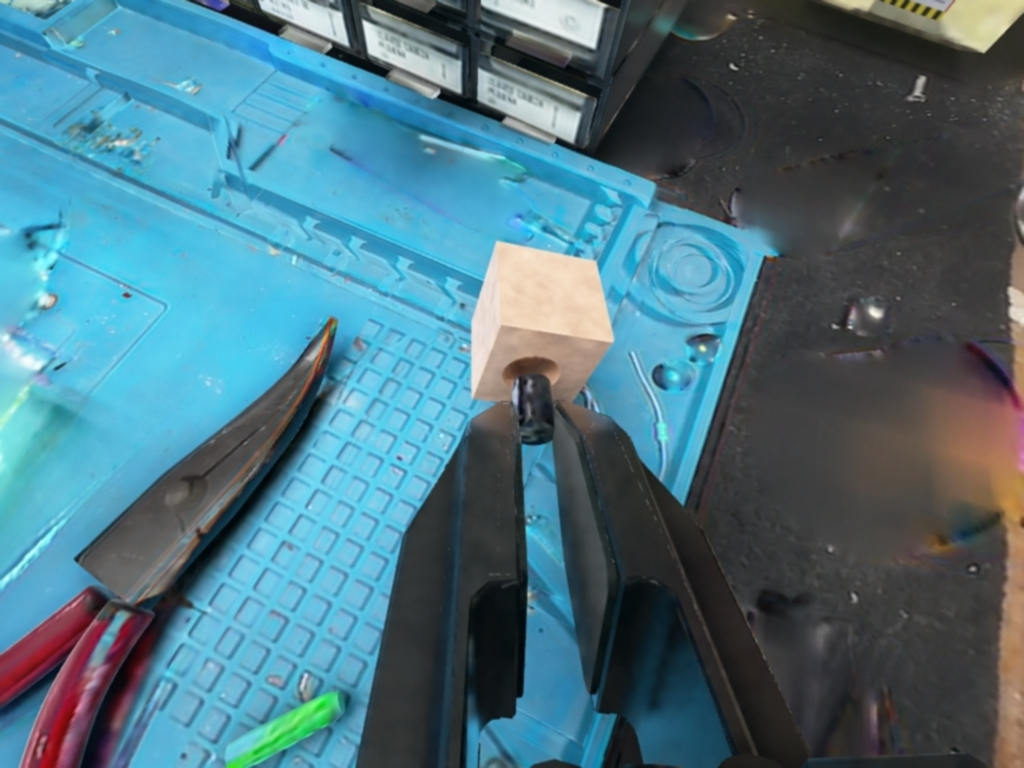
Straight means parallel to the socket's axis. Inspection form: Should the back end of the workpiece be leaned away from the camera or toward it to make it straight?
The back end should be leaned 3.4° away from the camera.
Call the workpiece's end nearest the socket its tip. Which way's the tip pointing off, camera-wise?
Away from the camera.
